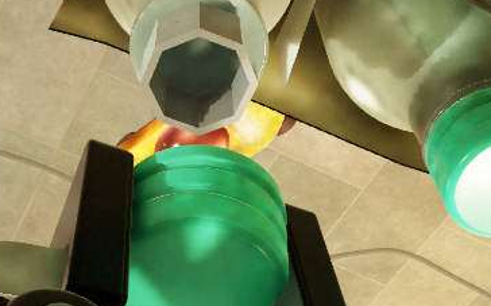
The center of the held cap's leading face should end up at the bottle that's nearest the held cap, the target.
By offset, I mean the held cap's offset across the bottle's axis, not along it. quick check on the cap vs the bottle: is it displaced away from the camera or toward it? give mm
away from the camera, 7.0 mm
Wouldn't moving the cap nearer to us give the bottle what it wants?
Yes
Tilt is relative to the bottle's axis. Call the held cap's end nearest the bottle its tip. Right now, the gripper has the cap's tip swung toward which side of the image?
Right
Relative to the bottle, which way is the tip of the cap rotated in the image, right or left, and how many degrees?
Right, 2 degrees
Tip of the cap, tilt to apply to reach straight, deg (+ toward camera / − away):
-5°
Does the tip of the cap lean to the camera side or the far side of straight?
It leans to the camera side, by 5°.
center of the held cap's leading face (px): [199, 212]
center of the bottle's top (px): [198, 83]
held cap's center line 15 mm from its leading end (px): [195, 285]
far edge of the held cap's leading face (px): [200, 272]
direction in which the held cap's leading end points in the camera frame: [0.06, -0.67, 0.74]
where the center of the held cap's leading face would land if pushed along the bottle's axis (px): [198, 119]
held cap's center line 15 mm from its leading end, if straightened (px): [199, 278]
